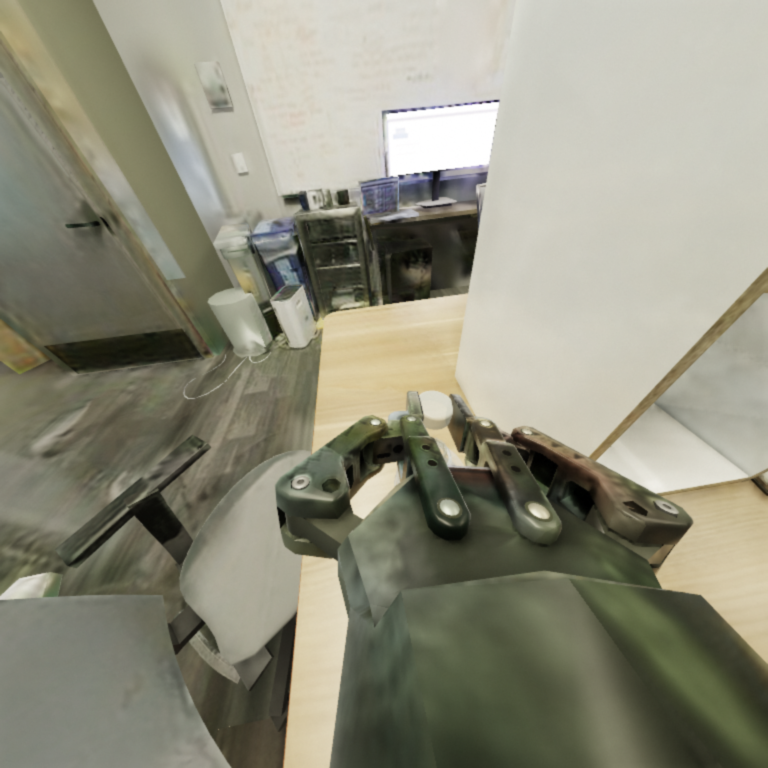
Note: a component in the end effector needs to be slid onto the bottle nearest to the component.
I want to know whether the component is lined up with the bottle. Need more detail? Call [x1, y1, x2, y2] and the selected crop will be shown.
[380, 380, 480, 480]
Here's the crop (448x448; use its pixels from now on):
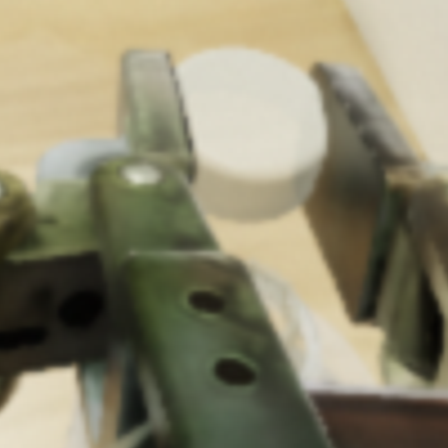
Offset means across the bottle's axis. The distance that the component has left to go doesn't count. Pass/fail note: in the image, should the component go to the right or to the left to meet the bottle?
To the right
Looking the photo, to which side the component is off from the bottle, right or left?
Left
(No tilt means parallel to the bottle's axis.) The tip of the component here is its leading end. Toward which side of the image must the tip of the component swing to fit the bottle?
Right
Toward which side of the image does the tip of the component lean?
Left
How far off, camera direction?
3.2 mm too far from the camera.
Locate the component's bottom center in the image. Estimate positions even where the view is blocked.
[234, 153]
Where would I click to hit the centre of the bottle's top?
[242, 304]
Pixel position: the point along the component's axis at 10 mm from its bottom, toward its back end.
[246, 110]
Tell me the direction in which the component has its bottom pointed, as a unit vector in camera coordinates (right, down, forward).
[-0.04, 0.71, 0.70]
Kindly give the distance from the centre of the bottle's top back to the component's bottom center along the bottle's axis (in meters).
0.0358 m
